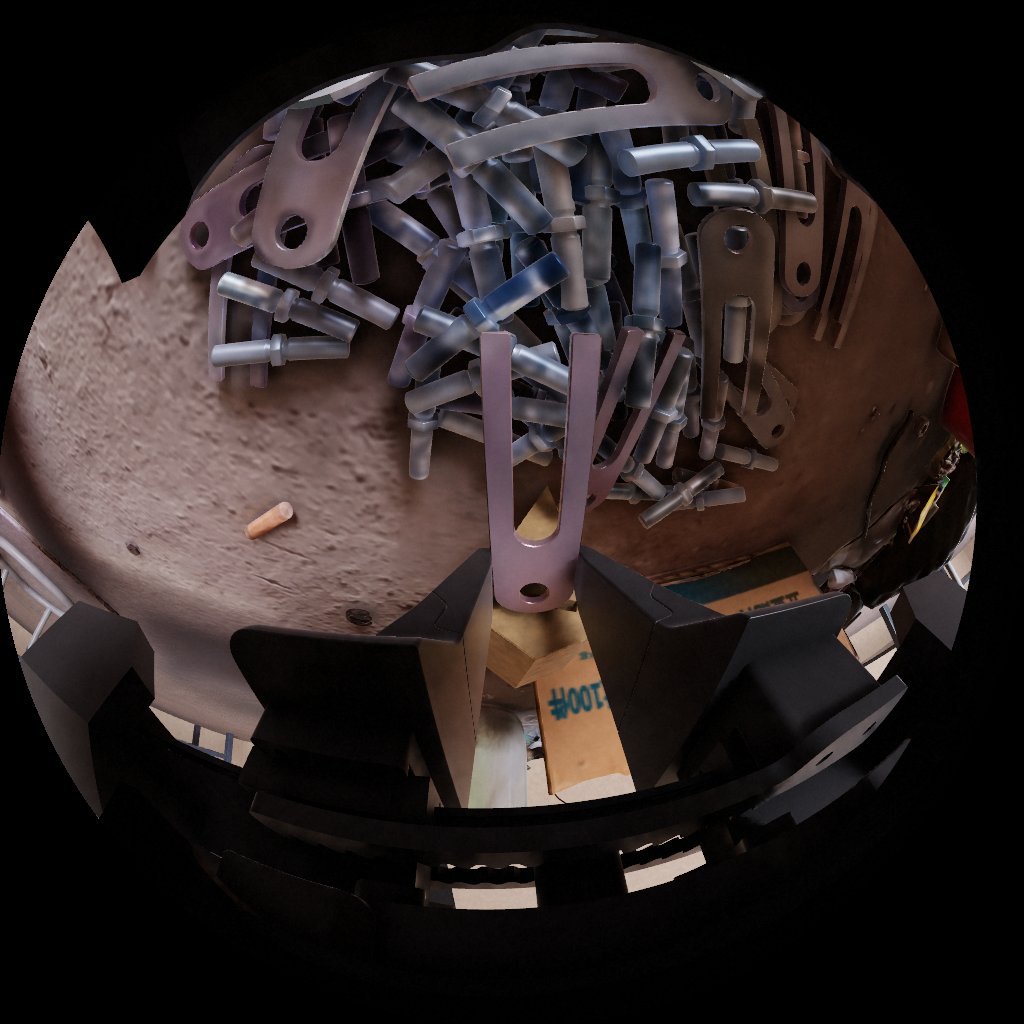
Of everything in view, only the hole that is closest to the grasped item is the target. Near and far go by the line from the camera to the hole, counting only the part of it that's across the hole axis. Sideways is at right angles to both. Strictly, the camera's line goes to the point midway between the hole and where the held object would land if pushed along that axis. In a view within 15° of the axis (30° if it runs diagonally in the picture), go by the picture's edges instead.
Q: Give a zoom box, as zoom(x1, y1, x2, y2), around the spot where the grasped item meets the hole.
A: zoom(360, 280, 760, 680)
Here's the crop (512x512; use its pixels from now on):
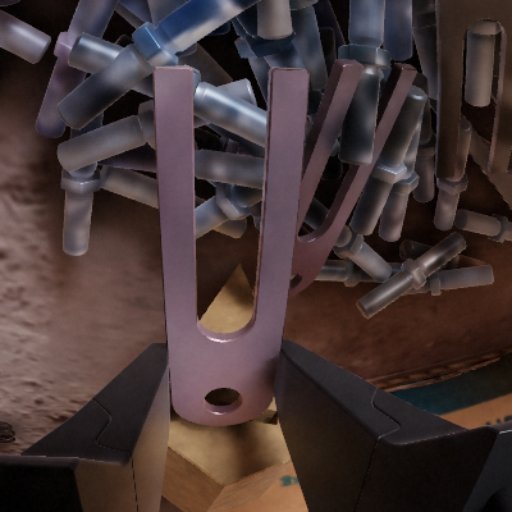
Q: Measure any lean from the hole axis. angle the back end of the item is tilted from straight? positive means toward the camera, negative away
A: -7°
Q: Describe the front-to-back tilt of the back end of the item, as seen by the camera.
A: Leaning away from the camera
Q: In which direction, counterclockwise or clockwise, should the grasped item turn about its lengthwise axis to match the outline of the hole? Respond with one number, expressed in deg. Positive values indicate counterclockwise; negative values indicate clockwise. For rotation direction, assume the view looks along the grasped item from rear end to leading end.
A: -7
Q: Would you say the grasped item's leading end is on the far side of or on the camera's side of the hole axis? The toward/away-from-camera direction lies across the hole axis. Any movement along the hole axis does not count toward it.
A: Camera's side
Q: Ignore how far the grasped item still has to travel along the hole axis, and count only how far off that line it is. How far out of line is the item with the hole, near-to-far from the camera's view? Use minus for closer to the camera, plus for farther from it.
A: -7 mm
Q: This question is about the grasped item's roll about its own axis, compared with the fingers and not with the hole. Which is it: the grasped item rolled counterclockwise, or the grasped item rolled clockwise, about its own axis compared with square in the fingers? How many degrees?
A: 1° clockwise
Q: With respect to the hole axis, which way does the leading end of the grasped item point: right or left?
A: Right
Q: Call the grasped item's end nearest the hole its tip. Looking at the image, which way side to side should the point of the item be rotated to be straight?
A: Left
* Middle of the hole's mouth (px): [230, 410]
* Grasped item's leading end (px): [221, 422]
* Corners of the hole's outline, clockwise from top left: [183, 394], [277, 410], [277, 425], [181, 409]
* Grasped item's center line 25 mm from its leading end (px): [224, 352]
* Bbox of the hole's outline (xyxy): [181, 394, 277, 425]
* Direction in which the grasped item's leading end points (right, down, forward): [0.01, 0.83, 0.56]
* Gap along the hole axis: 4 mm
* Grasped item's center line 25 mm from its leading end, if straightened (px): [245, 371]
